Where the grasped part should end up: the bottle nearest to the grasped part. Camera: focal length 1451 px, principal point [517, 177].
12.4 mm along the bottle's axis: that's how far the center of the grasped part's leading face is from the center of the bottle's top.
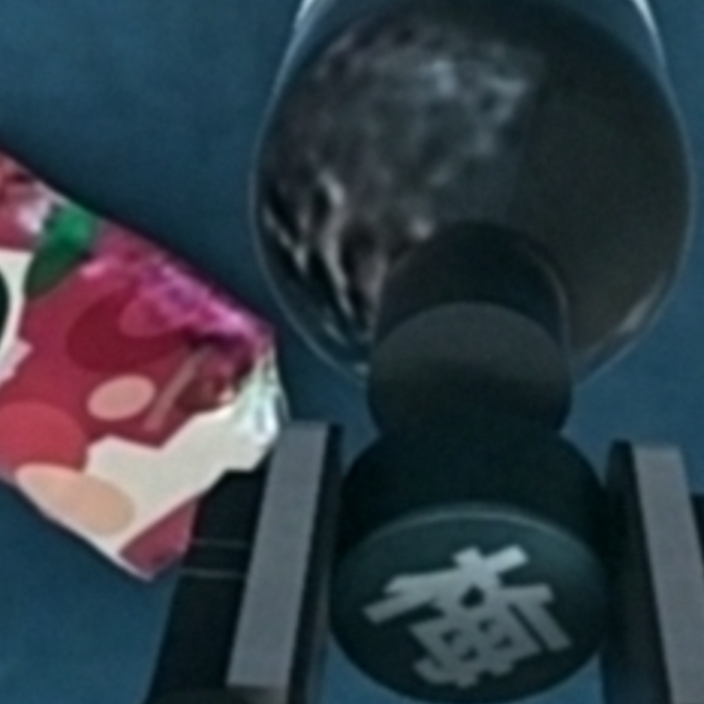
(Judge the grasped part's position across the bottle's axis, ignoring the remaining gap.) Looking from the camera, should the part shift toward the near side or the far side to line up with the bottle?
Near side

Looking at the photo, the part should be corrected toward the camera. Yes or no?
Yes

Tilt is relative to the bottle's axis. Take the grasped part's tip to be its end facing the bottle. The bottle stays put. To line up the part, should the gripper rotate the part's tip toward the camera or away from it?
Rotate the tip 6.2° away from the camera.

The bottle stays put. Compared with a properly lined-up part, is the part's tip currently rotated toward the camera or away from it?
The tip is rotated 6.2° toward the camera.

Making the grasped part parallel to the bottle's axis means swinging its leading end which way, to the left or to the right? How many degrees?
0.7° right

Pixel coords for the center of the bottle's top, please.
[469, 392]

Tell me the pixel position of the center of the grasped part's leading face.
[471, 512]

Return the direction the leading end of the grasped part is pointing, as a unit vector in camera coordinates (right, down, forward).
[-0.03, -0.52, 0.86]

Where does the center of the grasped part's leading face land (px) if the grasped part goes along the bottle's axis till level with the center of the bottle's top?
[472, 446]

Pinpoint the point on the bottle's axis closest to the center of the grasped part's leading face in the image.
[468, 456]

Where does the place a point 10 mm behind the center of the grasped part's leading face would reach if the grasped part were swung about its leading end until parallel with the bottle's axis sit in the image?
[469, 572]
